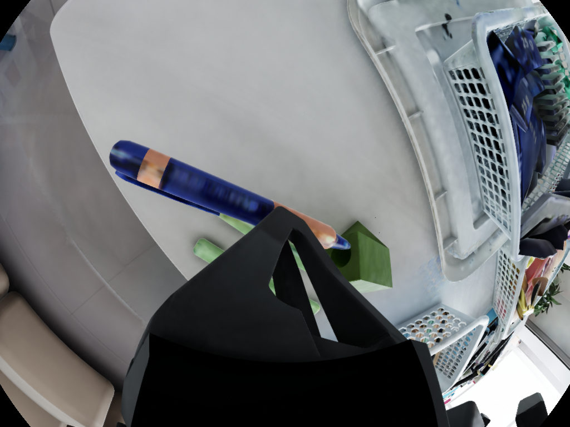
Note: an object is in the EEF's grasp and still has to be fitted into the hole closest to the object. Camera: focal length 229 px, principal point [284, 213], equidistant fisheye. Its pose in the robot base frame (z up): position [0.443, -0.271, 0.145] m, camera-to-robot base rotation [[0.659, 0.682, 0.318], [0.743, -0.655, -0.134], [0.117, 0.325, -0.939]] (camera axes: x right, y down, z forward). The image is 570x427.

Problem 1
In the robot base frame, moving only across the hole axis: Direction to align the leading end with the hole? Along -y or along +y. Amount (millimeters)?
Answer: -y, 7.8 mm
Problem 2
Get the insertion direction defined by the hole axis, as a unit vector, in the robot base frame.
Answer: [0.91, 0.25, -0.32]
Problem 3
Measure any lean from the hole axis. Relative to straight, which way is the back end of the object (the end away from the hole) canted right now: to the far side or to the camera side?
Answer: Far side
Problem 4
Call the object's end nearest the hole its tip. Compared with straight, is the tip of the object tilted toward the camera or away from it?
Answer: The tip is tilted 6° toward the camera.
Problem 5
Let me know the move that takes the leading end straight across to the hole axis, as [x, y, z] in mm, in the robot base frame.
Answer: [1.2, -7.8, -2.6]
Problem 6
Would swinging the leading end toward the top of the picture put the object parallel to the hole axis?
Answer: no
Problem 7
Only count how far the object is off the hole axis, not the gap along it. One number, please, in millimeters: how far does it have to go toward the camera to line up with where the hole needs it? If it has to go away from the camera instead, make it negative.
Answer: -5.1 mm
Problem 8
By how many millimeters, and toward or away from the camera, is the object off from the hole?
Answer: 5.1 mm toward the camera.
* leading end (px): [348, 246]
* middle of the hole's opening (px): [340, 255]
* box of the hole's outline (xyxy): [330, 243, 351, 267]
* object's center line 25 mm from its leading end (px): [316, 233]
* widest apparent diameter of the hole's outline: 25 px
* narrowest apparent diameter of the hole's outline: 19 px
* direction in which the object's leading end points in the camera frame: [0.81, 0.33, 0.48]
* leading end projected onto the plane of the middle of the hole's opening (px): [351, 247]
